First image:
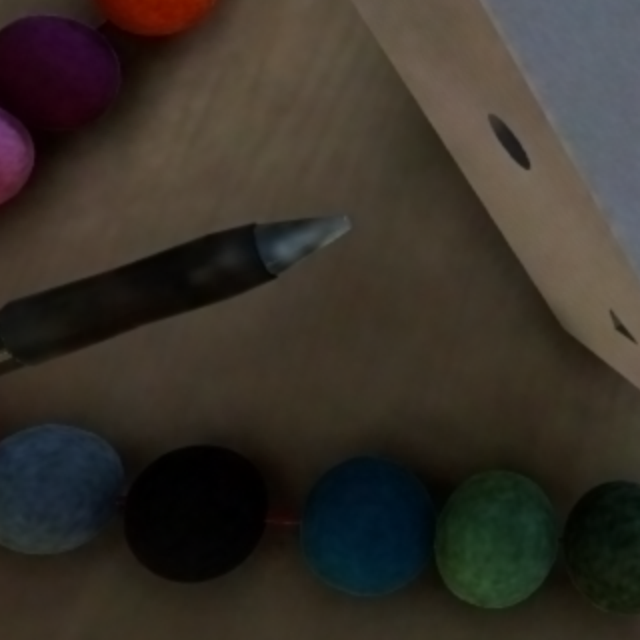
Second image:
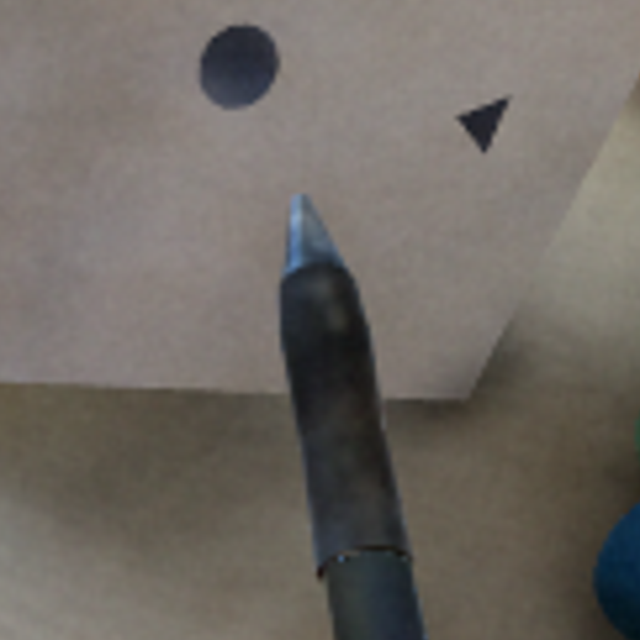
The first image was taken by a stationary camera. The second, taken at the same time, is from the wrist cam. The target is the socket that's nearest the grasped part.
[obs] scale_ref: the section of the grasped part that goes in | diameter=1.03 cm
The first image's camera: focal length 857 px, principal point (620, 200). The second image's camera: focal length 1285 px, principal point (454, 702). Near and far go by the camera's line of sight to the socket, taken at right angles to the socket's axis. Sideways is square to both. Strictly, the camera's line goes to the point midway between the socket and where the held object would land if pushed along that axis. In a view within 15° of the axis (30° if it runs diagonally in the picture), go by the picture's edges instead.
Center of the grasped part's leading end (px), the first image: (348, 221)
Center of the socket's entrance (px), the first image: (509, 141)
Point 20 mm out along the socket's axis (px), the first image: (407, 214)
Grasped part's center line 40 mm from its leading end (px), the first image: (91, 313)
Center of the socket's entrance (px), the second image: (239, 67)
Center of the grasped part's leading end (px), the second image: (300, 200)
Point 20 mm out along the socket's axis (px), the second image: (306, 152)
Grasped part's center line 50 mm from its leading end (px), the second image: (371, 571)
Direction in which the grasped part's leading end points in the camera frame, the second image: [-0.19, -0.92, 0.34]
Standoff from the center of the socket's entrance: 27.6 mm
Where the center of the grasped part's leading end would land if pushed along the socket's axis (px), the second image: (207, 78)
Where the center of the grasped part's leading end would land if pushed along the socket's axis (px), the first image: (492, 120)

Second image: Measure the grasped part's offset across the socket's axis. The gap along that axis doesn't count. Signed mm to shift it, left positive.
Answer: -4.0 mm

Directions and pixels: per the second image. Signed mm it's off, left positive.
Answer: 4.0 mm

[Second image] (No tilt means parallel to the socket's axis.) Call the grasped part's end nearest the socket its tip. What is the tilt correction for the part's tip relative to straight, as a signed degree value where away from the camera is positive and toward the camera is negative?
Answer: +2°

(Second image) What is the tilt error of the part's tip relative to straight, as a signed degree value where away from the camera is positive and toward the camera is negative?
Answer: -2°

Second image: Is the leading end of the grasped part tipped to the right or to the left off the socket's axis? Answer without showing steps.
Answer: Right

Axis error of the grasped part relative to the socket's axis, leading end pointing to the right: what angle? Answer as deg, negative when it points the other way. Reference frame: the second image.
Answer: 21

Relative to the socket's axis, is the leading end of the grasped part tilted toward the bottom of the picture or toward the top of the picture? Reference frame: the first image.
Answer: Down
